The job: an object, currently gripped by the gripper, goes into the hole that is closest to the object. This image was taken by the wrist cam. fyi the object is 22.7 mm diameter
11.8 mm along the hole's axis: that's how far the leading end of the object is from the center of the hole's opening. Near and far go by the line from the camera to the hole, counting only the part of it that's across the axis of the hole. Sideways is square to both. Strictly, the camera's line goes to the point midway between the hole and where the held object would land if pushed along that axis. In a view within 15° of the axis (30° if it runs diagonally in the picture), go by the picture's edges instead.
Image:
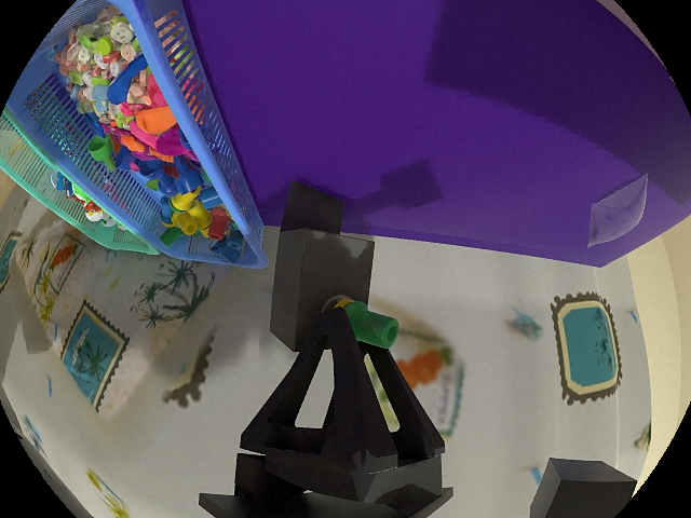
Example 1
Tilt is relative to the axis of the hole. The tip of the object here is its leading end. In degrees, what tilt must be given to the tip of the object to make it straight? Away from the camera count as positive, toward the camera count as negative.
+15°

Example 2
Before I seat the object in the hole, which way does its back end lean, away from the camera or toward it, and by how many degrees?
Away from the camera, by 15 degrees.

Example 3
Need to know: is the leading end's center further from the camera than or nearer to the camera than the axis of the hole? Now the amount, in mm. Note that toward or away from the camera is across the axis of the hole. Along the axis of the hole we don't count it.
Nearer, 6 mm

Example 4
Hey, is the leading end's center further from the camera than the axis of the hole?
No

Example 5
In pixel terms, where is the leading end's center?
[342, 318]

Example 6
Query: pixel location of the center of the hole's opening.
[339, 316]

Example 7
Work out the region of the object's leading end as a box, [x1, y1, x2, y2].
[328, 298, 355, 338]

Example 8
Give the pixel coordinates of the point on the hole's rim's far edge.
[353, 322]

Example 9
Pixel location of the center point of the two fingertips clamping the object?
[348, 319]

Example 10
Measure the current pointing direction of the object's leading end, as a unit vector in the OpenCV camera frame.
[-0.75, -0.10, 0.65]

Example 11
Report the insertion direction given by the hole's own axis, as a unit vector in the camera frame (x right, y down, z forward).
[-0.57, -0.04, 0.82]

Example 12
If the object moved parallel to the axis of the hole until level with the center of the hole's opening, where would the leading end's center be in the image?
[331, 314]
